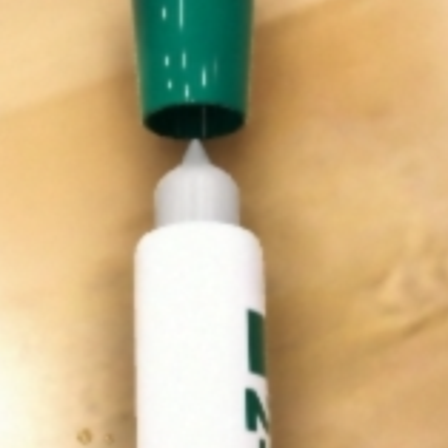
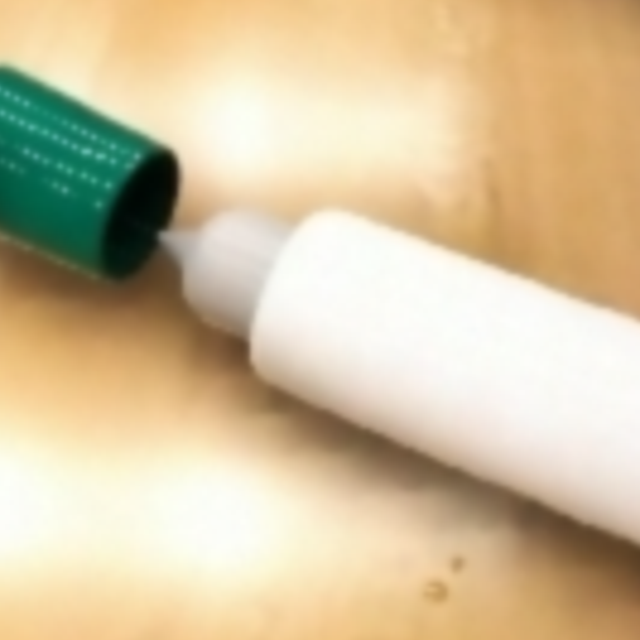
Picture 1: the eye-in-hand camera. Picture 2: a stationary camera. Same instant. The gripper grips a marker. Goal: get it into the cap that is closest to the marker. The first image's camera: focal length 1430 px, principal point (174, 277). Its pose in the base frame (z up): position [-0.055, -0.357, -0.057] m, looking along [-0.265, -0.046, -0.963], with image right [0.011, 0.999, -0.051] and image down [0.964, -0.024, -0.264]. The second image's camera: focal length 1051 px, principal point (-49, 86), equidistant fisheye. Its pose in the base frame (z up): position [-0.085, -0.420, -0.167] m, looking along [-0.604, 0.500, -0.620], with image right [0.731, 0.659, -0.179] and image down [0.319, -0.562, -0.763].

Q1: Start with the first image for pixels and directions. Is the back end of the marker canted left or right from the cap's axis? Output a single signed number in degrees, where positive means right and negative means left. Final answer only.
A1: 1

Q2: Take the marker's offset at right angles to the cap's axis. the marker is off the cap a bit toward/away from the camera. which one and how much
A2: away, 1.8 mm

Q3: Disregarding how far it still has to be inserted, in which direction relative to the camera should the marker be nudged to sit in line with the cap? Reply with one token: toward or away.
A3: toward
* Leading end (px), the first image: (195, 140)
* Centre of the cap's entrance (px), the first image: (194, 122)
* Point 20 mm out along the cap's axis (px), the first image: (196, 257)
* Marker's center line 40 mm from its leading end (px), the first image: (203, 416)
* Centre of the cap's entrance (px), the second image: (141, 216)
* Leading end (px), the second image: (159, 236)
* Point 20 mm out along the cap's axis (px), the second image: (315, 296)
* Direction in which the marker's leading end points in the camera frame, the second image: [-0.73, -0.28, 0.62]
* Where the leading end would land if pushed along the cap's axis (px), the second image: (142, 228)
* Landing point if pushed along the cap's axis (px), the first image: (195, 126)

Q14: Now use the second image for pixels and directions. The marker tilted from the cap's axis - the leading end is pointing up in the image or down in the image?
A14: Down

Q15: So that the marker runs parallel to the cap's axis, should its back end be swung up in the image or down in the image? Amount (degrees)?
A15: Down, 2°

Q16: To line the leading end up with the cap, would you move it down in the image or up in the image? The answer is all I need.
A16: Up
